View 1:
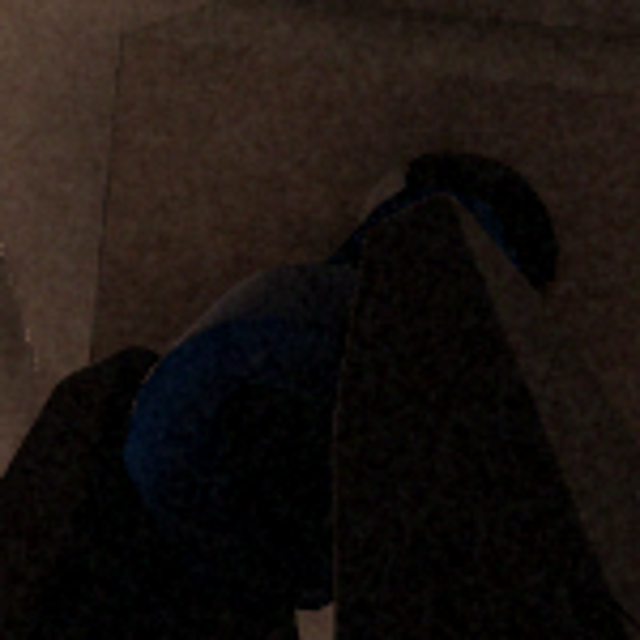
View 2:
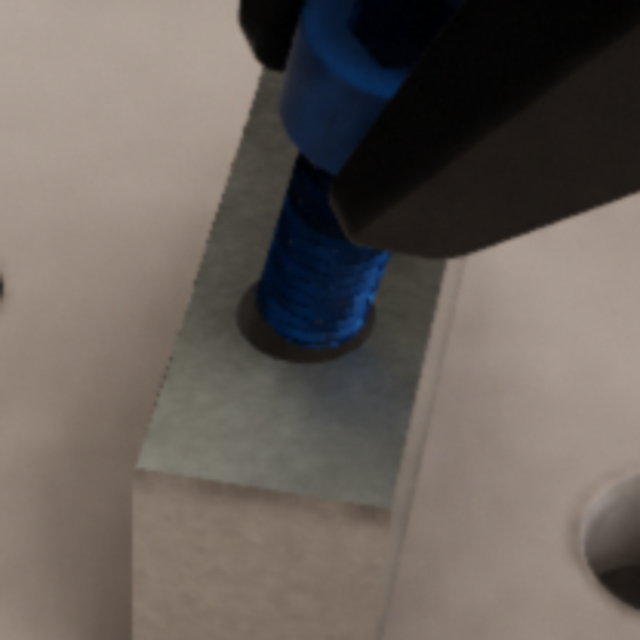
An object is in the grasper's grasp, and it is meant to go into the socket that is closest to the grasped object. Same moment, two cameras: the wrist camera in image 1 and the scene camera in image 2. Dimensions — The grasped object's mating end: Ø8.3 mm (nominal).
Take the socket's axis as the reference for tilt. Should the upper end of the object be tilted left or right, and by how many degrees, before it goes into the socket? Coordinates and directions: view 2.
Left, 8.5 degrees

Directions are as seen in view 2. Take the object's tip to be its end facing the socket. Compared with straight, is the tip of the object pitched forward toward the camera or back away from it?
The tip is pitched back away from the camera.

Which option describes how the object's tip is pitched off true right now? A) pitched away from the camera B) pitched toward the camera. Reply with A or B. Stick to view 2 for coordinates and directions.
A

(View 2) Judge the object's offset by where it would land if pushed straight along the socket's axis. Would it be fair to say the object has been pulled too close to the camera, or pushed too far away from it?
pulled

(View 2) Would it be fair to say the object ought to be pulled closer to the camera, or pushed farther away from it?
pushed

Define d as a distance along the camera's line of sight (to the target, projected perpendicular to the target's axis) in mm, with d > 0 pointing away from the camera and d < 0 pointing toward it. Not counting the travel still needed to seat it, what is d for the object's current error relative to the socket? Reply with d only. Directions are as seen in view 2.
-0.6
